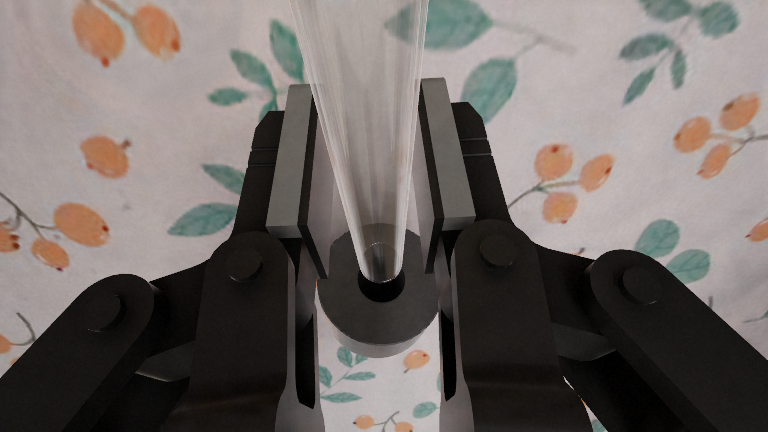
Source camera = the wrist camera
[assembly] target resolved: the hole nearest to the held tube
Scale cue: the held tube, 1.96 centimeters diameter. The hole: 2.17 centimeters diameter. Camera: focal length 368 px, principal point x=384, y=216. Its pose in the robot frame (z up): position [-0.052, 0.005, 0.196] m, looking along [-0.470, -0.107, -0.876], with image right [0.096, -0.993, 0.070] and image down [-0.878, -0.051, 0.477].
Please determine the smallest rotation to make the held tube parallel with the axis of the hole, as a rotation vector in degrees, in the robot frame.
[2, 5, -4]
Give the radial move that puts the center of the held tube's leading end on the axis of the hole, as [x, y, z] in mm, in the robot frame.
[-4.0, -0.4, 6.2]
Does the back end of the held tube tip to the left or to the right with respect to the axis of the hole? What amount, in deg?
Left, 4°
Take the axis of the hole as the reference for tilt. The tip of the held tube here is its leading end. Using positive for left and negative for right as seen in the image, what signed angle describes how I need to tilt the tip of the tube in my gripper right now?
4°
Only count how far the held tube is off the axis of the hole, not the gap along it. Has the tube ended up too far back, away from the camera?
Yes
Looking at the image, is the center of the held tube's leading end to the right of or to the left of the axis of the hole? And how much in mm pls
Left, 2 mm
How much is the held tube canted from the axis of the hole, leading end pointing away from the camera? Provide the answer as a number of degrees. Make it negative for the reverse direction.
+5
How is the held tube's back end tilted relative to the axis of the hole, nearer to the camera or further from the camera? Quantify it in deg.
Nearer, 5°
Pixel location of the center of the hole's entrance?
x=381, y=278
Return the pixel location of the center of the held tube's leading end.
x=380, y=262
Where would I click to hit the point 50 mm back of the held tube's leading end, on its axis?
x=377, y=218
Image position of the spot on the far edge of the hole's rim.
x=385, y=256
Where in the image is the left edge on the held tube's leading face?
x=359, y=259
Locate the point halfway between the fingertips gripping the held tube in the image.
x=370, y=134
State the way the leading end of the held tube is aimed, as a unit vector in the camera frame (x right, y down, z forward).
[0.02, 0.41, 0.91]
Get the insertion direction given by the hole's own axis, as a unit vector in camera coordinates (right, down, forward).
[-0.07, 0.48, 0.88]
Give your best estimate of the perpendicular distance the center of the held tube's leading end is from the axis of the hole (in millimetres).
7 mm
